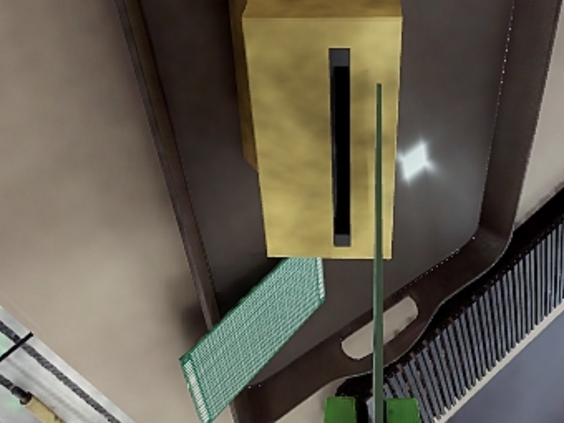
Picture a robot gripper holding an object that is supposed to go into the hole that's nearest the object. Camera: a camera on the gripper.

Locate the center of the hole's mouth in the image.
(341, 158)
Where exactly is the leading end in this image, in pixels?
(377, 171)
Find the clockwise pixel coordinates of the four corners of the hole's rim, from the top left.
(330, 65), (348, 65), (349, 234), (334, 234)
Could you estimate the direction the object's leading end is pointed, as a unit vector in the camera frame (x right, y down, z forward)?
[0.07, -0.59, 0.81]
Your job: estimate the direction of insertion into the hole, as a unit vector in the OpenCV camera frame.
[0.05, -0.55, 0.83]
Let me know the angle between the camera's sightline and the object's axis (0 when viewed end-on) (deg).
42 degrees
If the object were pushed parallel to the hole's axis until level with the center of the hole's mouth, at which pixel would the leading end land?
(376, 149)
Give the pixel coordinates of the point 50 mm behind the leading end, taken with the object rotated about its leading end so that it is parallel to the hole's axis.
(381, 275)
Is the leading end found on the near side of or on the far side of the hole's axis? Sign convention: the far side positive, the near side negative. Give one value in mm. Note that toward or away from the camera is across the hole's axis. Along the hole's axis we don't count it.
-5
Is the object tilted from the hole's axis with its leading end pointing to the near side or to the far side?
Near side
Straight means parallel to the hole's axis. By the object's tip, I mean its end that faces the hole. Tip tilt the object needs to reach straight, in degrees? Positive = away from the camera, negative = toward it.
+2°
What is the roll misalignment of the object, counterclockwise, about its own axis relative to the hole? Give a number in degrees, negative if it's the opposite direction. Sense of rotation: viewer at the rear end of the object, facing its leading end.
0
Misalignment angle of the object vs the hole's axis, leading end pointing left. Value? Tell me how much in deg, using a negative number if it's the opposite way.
-1
